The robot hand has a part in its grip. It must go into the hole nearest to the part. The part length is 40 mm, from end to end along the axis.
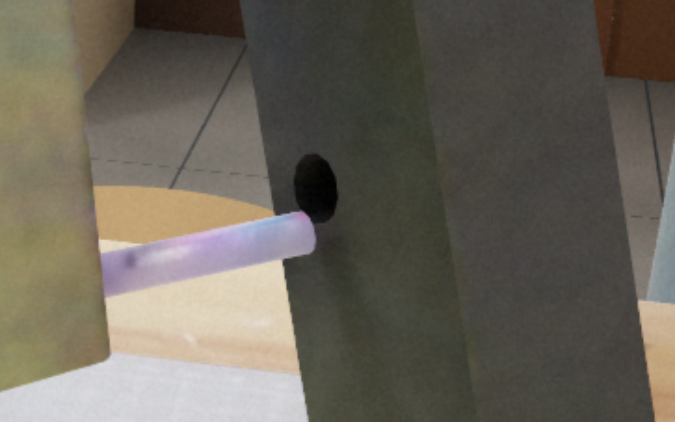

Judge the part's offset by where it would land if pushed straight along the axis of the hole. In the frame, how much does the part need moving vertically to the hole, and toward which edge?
5.0 mm, toward the top edge
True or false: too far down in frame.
True
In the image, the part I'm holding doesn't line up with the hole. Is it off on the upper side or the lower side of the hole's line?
lower
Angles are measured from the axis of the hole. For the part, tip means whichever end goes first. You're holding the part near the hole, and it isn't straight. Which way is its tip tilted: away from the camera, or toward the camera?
toward
